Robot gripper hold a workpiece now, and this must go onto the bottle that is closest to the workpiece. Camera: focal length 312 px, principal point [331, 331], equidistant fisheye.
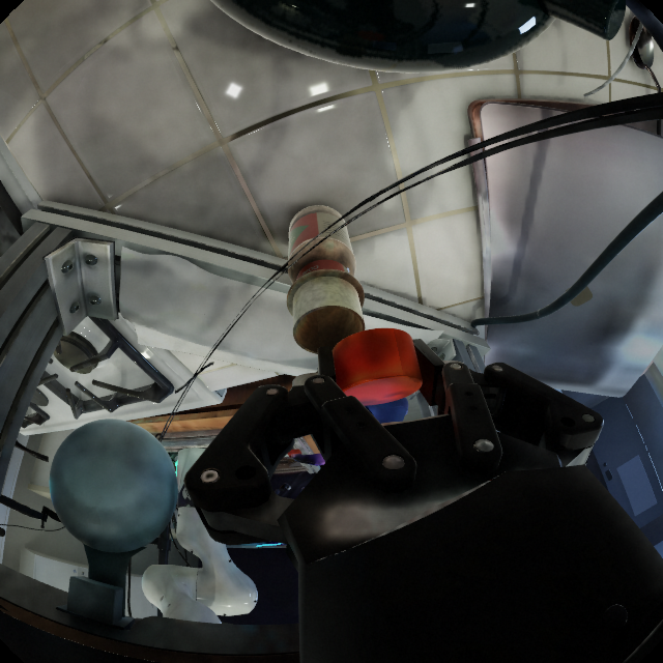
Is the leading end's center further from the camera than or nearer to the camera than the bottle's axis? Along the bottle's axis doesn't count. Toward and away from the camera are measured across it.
Further
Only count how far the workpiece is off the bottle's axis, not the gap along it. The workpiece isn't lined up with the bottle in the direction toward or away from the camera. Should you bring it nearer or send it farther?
Nearer
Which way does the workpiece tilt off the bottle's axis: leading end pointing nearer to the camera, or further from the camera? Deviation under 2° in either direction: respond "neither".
Nearer
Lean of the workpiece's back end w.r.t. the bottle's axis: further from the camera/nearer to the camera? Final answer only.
Further
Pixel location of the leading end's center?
[372, 348]
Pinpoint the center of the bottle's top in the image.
[329, 332]
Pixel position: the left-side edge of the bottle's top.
[293, 338]
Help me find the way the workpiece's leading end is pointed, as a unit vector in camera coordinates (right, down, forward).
[-0.11, -0.86, 0.50]
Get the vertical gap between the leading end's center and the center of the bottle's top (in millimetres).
9
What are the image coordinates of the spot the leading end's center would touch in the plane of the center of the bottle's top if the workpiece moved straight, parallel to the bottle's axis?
[369, 336]
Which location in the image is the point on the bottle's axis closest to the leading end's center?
[330, 344]
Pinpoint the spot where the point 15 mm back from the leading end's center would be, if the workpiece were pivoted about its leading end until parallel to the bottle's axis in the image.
[377, 371]
